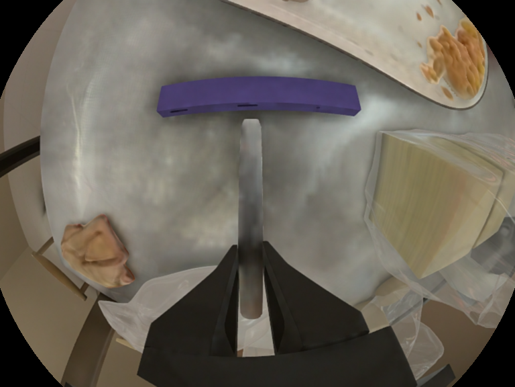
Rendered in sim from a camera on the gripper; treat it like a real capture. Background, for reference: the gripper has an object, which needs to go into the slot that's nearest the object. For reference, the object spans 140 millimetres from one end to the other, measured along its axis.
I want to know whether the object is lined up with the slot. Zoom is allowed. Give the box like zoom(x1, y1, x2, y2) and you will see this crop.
zoom(190, 80, 310, 200)
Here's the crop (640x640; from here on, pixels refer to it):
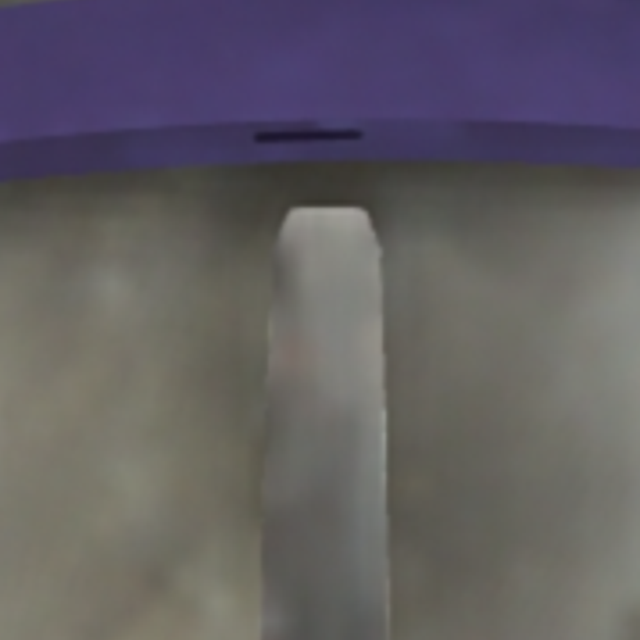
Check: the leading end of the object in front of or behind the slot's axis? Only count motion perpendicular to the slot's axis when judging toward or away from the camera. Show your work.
Leading end at [327, 208], slot at [307, 135]
Gap along the axis ≈ 10.8 mm
Pushed straight in, it lands at [326, 120]
Its miss has a component of 14.9 px toward the viewer
Scale that way ≈ 4.57 px/mm
Offset = 14.9 / 4.57 = 3.3 mm
Answer: in front
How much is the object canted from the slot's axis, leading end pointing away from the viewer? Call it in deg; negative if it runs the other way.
-15
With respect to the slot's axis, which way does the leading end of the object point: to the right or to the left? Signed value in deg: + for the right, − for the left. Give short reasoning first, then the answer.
Leading end at [327, 208]
30 mm back along its center line: [324, 496]
If it were straight, that would be at [329, 493]
The difference has a component of 4.1 px to the left
At about 10.04 px/mm, that's 4.1 / 10.04 = 0.4 mm
Its tail end leans asin(0.4 / 30) = 1° that way, so its leading end points to the right
Answer: 1
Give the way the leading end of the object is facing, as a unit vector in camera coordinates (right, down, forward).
[0.01, -0.98, -0.19]
